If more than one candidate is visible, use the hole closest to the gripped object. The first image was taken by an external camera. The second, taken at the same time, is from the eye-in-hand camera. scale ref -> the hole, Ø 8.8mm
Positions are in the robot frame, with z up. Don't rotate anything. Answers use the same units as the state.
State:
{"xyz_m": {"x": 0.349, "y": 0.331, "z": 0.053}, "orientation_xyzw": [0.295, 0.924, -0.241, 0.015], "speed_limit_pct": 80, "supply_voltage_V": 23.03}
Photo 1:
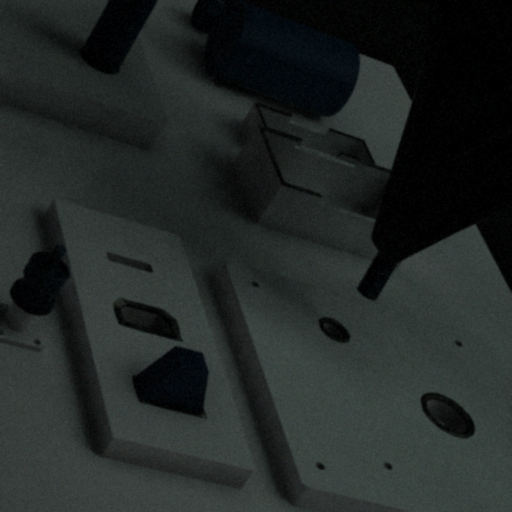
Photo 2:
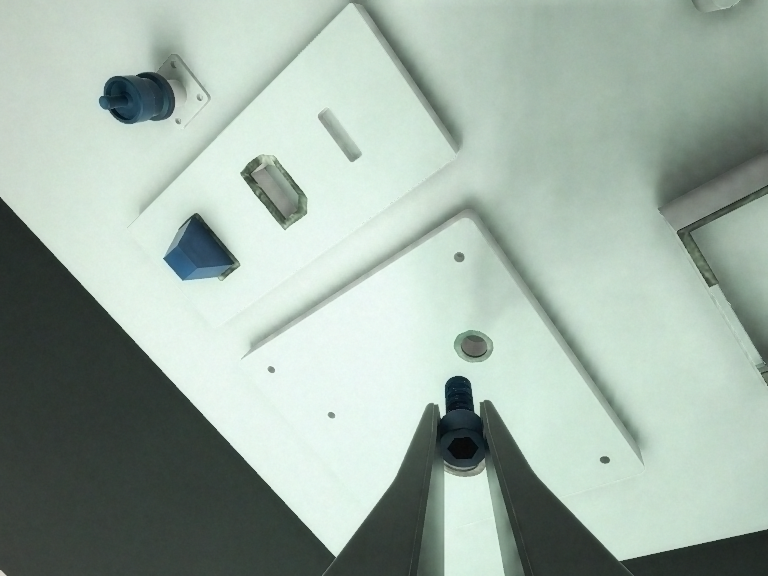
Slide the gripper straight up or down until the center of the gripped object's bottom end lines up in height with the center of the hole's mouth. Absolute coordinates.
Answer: {"x": 0.349, "y": 0.331, "z": 0.033}
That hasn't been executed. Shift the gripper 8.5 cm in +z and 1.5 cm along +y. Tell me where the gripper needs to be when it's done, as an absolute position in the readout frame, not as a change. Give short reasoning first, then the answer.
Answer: Now at {"x": 0.349, "y": 0.331, "z": 0.053}
Move by {"x": 0.000, "y": 0.015, "z": 0.085}
x: 0.349 + 0.000 = 0.349
y: 0.331 + 0.015 = 0.346
z: 0.053 + 0.085 = 0.138
So: {"x": 0.349, "y": 0.346, "z": 0.138}
